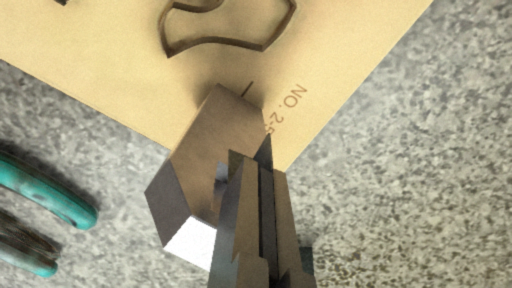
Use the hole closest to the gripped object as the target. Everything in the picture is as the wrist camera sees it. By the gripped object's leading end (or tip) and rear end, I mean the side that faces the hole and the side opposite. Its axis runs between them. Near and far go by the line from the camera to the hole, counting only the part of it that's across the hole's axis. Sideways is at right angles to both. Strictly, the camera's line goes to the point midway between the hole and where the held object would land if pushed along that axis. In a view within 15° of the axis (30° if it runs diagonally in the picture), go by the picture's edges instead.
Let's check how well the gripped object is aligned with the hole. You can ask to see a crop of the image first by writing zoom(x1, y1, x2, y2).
zoom(150, 120, 300, 270)
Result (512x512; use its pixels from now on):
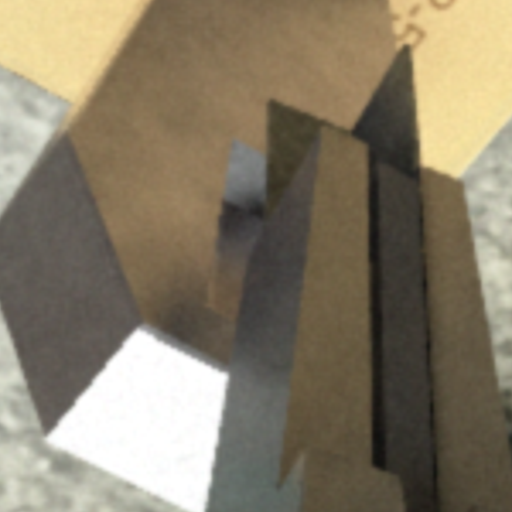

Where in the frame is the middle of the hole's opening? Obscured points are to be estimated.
(268, 243)

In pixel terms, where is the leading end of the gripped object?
(311, 197)

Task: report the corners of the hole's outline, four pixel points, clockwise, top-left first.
(232, 137), (322, 188), (307, 360), (205, 306)

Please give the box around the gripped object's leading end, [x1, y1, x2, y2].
[262, 104, 361, 301]

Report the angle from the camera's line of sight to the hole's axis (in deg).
56.2°

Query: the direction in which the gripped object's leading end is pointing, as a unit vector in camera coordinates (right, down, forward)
[-0.45, 0.76, 0.47]

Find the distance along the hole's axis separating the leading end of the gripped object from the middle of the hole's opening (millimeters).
11 mm

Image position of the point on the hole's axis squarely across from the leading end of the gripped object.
(333, 165)

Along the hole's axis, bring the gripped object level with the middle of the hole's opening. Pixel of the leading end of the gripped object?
(244, 276)

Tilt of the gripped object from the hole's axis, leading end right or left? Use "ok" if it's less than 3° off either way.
Right

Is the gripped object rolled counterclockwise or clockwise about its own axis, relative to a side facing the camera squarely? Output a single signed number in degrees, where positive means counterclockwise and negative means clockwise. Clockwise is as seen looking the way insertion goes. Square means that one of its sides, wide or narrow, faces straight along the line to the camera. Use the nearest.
+17.7

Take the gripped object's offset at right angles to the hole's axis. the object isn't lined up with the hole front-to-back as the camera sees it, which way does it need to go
back, away from the camera

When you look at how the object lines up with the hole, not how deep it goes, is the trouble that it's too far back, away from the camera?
No

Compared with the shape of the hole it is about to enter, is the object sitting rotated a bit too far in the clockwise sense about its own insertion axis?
No

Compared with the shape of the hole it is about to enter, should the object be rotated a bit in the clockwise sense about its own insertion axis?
Yes

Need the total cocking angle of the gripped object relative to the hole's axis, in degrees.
8.2°
